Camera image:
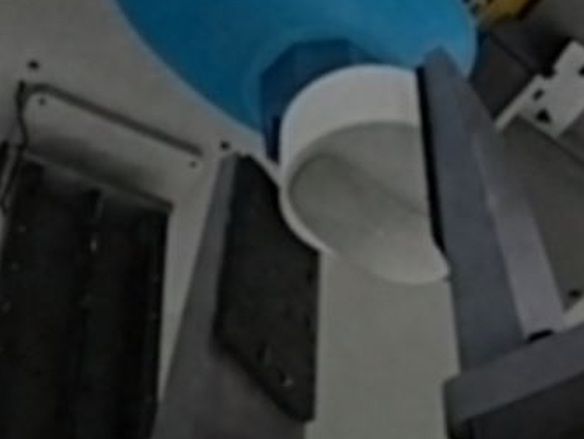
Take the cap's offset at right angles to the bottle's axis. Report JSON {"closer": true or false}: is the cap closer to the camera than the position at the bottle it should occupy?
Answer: {"closer": true}
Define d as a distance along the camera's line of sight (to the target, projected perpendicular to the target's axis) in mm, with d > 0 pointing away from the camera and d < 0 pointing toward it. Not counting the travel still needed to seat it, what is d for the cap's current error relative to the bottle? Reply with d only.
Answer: -2
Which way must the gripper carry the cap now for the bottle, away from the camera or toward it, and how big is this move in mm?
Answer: Away from the camera, 2 mm.
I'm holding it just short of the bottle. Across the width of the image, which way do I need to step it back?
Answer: To the left.
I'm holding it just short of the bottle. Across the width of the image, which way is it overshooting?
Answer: To the right.
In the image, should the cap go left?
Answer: Yes
